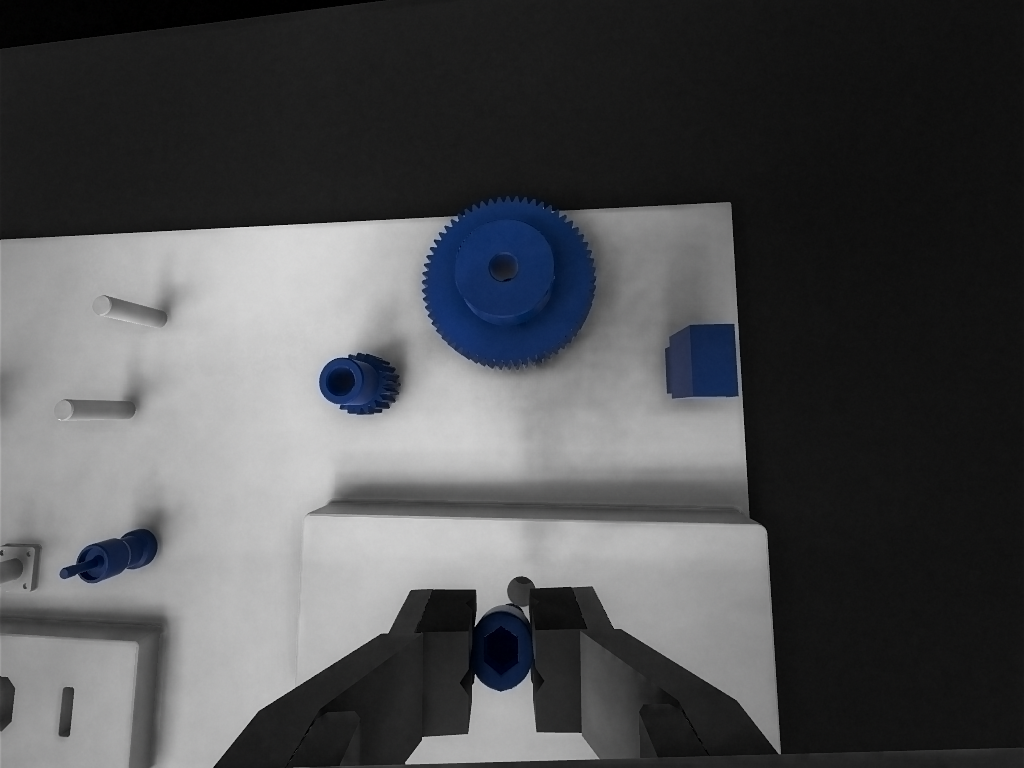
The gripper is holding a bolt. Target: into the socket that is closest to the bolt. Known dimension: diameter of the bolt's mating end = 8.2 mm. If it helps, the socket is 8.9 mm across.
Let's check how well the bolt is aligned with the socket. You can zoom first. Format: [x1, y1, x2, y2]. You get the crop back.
[360, 450, 640, 730]
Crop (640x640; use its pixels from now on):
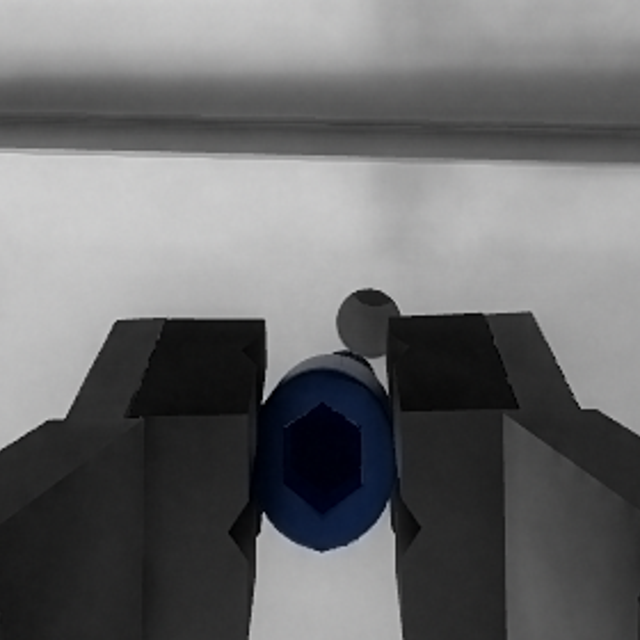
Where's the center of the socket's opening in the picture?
(369, 323)
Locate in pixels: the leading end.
(344, 390)
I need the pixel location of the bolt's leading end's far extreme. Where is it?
(338, 433)
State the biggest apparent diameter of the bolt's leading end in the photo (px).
85 px
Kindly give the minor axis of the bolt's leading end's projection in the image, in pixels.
69 px
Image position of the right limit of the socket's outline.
(402, 329)
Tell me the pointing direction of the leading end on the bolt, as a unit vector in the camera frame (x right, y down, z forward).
[0.07, 0.43, 0.90]
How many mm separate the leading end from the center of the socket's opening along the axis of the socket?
16 mm
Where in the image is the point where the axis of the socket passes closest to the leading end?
(362, 394)
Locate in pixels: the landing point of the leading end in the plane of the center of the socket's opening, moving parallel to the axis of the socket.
(354, 320)
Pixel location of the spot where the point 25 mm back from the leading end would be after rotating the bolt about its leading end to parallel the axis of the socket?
(319, 568)
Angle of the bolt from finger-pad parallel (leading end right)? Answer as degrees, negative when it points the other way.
5
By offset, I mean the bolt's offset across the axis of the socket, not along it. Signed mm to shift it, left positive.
-2 mm
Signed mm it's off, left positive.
2 mm
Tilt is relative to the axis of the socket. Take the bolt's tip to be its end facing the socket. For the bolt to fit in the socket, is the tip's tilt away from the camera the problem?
Yes
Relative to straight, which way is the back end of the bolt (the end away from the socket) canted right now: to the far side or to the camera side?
Camera side
